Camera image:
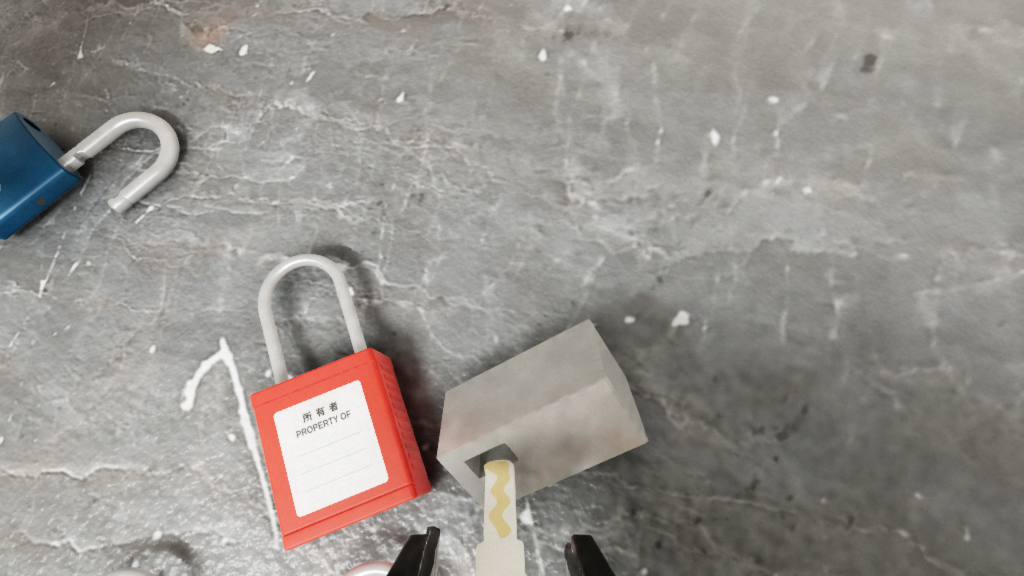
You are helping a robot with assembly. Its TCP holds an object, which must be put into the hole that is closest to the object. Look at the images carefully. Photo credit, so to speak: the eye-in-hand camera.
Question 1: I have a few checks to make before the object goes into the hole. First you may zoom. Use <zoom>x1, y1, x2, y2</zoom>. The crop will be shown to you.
<zoom>400, 386, 590, 576</zoom>
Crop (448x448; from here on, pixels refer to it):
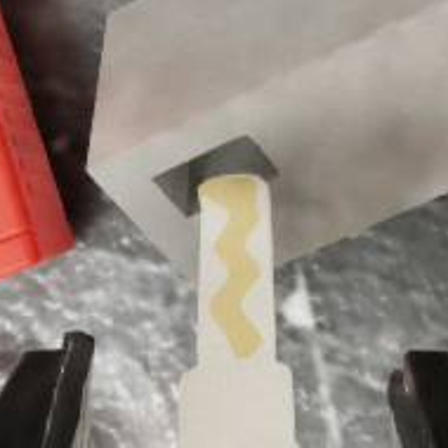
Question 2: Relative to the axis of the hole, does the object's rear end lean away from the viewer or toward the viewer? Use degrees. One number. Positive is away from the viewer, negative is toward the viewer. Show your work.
If it were straight, the object would be seen about 47° from end-on
It's seen about 45° from end-on
Its rear end leans 47 - 45 = 2° toward the viewer, so its leading end points away from the viewer
Answer: -2
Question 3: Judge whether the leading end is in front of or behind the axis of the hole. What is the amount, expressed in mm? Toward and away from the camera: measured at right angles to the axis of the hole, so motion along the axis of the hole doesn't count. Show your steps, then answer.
Leading end at (233, 181), hole at (216, 176)
Gap along the axis ≈ 1.3 mm
Pushed straight in, it lands at (233, 171)
Its miss has a component of 4.7 px toward the viewer
Scale that way ≈ 6.92 px/mm
Offset = 4.7 / 6.92 = 0.7 mm
Answer: In front, 0.7 mm
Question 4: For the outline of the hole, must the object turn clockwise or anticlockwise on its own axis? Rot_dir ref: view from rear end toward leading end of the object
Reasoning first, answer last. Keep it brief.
Across its leading end, its midline runs from (200, 183) to (266, 178)
Matched to the hole, that would run from (205, 194) to (262, 167)
So it's rolled about 27° clockwise
Answer: Anticlockwise
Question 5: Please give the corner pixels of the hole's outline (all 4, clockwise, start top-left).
(150, 178), (247, 132), (282, 174), (186, 218)
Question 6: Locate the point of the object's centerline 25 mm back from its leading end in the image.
(233, 399)
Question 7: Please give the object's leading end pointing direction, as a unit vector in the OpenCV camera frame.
[-0.02, -0.44, 0.90]
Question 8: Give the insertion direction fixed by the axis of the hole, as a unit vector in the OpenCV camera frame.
[-0.02, -0.47, 0.88]
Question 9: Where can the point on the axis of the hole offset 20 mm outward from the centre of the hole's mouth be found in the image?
(213, 345)
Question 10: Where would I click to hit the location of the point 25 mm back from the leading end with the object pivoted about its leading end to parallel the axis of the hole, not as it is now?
(234, 405)
